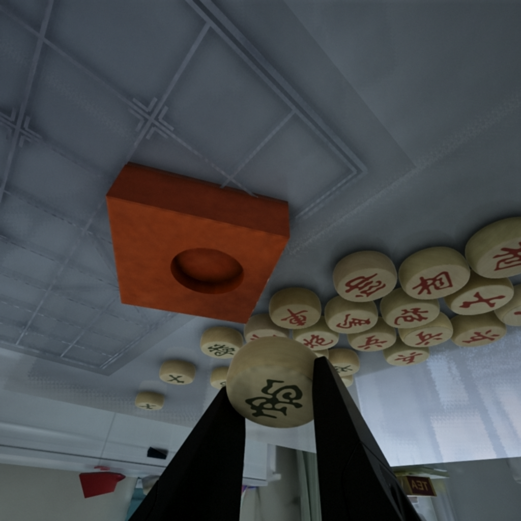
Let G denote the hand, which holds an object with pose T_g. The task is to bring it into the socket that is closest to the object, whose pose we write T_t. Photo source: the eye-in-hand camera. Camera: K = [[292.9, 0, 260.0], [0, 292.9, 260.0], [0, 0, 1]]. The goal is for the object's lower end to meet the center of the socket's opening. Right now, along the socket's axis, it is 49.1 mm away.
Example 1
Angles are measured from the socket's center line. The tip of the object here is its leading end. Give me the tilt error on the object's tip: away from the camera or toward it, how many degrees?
Away from the camera, 19°
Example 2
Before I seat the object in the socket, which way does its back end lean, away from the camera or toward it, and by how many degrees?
Toward the camera, by 19 degrees.
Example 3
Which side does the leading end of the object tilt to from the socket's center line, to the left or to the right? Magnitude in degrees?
8° right
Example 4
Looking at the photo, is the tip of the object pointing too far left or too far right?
It's pointing too far right.
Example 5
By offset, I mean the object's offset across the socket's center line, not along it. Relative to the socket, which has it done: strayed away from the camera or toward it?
toward
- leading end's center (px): (277, 368)
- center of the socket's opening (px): (207, 273)
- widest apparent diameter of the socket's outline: 74 px
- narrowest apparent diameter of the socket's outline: 45 px
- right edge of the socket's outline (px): (244, 276)
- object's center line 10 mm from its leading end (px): (275, 391)
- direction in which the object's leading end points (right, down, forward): [0.13, -0.48, 0.87]
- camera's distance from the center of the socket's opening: 15.2 cm
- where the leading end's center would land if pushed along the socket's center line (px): (276, 270)
